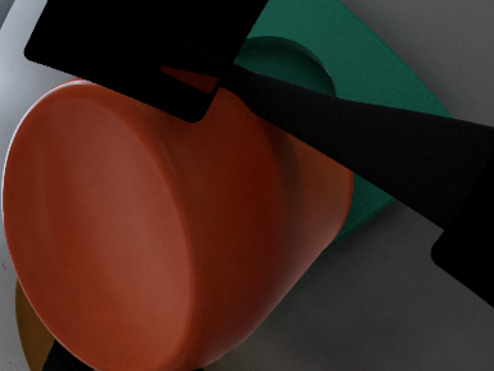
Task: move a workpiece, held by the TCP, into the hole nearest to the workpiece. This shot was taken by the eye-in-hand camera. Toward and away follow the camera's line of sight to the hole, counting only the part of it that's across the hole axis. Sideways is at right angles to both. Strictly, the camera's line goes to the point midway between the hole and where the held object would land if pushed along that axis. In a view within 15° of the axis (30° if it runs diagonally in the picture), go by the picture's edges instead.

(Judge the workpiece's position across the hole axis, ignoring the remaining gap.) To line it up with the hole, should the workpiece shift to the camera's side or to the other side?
the other side
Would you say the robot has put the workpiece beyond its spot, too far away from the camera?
No
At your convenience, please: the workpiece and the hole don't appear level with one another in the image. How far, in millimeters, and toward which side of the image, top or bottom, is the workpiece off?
Toward the bottom, 24.9 mm
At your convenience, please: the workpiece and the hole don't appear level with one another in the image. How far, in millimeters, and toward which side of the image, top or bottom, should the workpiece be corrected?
Toward the top, 24.9 mm
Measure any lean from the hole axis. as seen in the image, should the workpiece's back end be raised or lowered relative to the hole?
it should be raised.
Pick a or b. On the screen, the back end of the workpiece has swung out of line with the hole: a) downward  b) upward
a
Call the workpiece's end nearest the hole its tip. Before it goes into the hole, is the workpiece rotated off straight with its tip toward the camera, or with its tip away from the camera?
It's rotated with its tip away from the camera.
